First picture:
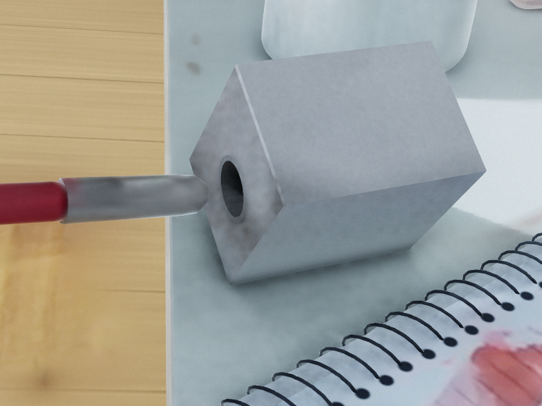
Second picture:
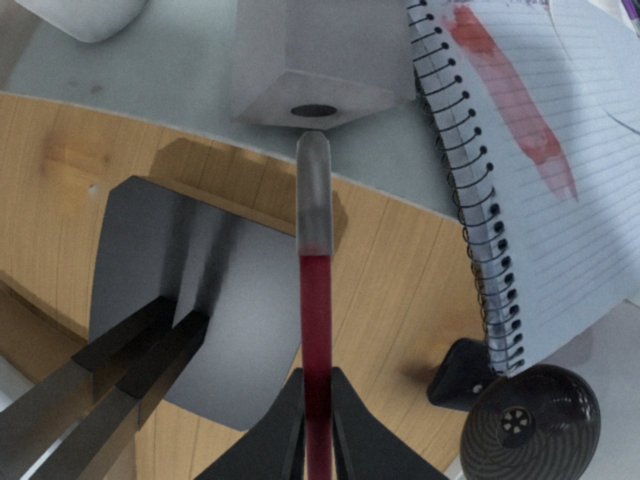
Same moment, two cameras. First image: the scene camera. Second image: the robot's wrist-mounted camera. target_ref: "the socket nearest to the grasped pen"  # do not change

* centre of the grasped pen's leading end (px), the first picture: x=206, y=193
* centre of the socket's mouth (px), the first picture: x=231, y=189
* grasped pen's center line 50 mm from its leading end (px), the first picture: x=25, y=202
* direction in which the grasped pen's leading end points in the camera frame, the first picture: [0.88, -0.05, 0.46]
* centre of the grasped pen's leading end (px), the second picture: x=313, y=132
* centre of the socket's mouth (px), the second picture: x=314, y=111
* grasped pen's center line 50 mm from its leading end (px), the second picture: x=315, y=283
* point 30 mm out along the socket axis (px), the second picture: x=315, y=199
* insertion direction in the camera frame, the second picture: [-0.02, -0.99, -0.14]
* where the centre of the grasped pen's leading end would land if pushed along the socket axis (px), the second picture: x=312, y=111
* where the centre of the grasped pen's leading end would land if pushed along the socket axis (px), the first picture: x=231, y=189
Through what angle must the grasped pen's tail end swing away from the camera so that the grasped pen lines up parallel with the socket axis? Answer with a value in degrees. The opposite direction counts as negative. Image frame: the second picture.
7
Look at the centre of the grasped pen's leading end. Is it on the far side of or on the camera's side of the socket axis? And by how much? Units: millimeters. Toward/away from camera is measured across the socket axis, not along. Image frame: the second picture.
0 mm
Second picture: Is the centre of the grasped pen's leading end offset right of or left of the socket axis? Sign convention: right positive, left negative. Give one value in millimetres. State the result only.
0
